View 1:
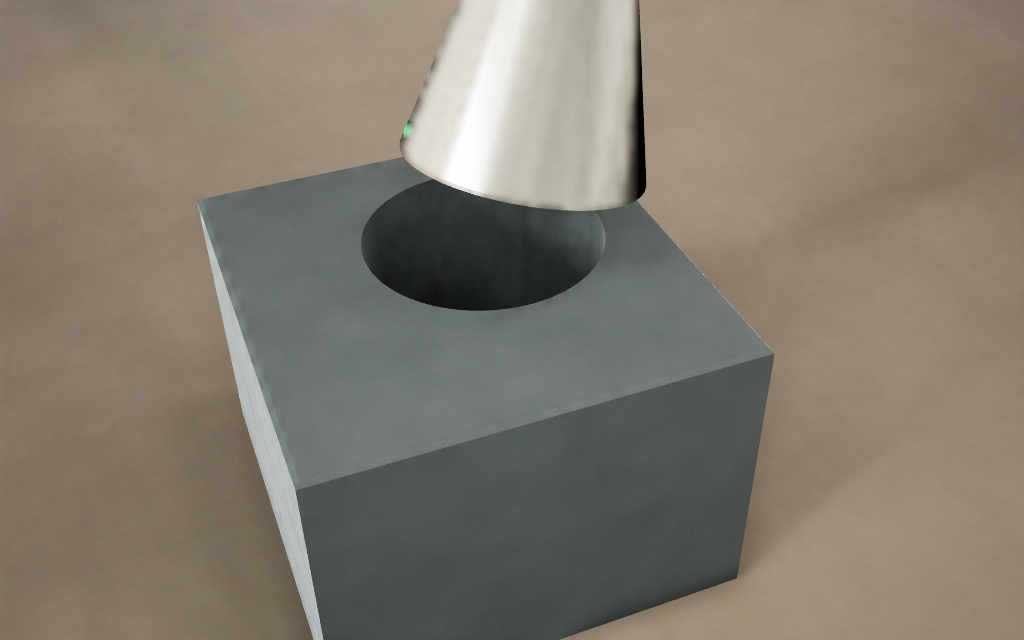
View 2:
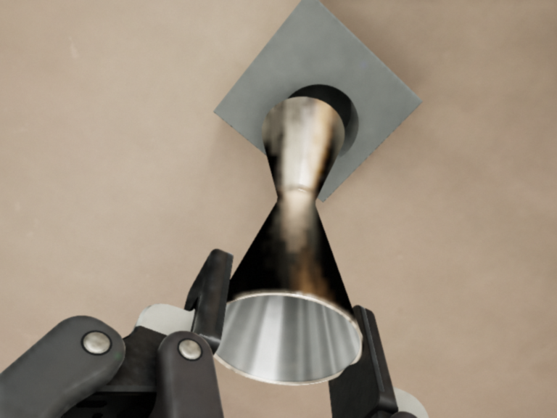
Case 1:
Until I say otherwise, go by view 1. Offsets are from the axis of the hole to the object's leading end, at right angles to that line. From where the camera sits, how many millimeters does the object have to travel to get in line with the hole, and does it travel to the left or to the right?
7 mm, to the left
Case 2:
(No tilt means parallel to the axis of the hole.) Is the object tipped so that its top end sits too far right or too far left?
right
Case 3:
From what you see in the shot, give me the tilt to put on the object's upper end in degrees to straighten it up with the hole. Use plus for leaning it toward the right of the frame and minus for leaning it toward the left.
-11°
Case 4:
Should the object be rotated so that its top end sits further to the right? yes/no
no
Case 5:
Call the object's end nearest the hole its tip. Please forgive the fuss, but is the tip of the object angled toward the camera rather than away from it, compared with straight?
Yes
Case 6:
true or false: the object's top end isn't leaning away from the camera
false
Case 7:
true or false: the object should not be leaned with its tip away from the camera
false
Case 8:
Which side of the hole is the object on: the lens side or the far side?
the lens side
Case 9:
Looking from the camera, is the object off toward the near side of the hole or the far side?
Near side
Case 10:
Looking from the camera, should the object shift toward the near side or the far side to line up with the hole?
Far side
